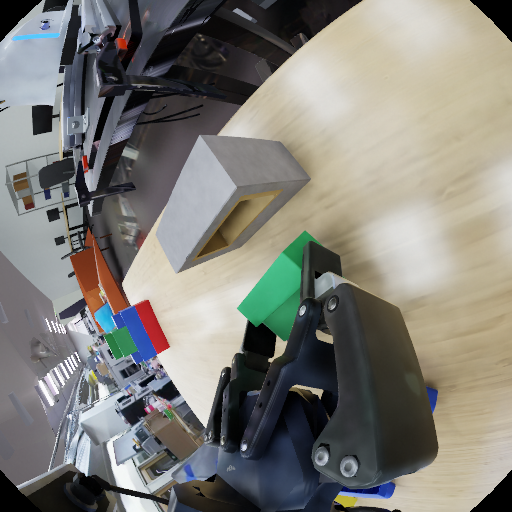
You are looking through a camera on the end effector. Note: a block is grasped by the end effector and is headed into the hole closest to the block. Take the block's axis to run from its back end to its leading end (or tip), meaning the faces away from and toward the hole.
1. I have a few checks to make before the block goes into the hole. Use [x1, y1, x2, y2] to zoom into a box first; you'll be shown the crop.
[120, 130, 360, 370]
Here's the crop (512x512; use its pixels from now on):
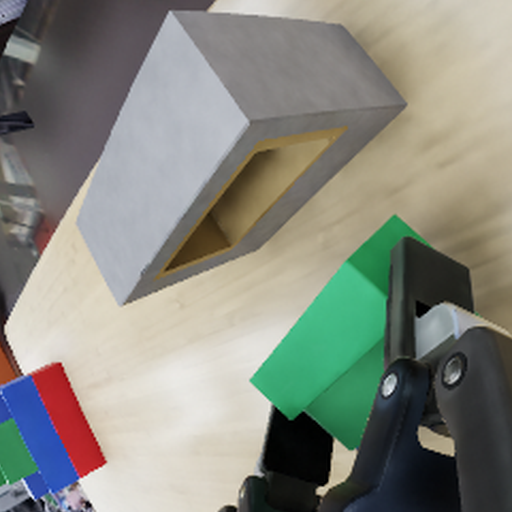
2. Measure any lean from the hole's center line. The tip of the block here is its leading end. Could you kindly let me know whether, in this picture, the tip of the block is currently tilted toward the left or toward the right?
The tip is tilted toward the left.
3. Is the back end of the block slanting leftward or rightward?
It slants rightward.
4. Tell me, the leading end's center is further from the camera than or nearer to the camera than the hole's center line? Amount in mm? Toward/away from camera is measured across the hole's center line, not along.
Unclear from this view: probably between 11 mm nearer and 1 mm nearer. I'd look again from closer, or from another side.
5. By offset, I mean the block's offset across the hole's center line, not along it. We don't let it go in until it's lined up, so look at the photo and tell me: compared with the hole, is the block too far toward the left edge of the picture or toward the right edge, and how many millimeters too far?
Toward the right edge, 4 mm
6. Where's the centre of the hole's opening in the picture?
(241, 209)
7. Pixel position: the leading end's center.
(316, 303)
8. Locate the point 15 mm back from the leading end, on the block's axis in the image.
(354, 338)
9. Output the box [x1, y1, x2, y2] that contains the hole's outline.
[162, 136, 335, 273]
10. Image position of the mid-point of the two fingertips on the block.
(361, 317)
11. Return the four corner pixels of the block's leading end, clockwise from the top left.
(344, 260), (395, 212), (298, 330), (247, 381)
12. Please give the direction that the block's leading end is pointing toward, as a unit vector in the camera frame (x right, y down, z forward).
[-0.73, -0.66, 0.14]
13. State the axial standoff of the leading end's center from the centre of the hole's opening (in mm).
37 mm
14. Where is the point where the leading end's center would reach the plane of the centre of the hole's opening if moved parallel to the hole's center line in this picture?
(250, 201)
